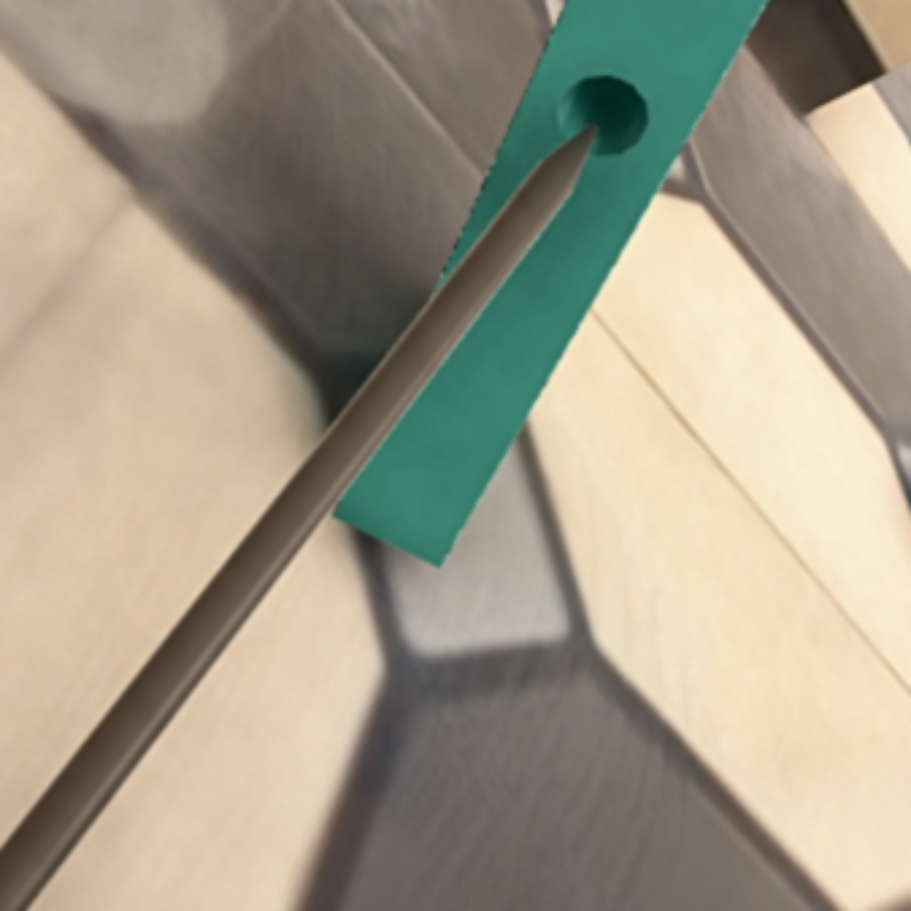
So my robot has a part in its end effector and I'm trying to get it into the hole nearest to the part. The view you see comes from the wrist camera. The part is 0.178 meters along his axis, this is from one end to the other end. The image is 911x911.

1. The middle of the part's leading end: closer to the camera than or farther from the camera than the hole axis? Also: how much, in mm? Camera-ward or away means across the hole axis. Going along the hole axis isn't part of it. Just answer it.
0 mm
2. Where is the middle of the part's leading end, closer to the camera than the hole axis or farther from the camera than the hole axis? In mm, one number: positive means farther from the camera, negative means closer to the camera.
0
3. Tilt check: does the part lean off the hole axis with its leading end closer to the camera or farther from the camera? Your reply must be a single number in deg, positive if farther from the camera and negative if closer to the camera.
-15
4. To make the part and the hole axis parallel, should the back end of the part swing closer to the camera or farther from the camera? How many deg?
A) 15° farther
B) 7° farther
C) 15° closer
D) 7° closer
C
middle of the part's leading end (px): [593, 127]
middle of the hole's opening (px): [602, 116]
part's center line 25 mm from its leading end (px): [469, 288]
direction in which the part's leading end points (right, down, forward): [0.58, -0.70, 0.42]
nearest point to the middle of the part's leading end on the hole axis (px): [595, 133]
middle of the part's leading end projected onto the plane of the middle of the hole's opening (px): [600, 111]
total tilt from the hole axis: 19°
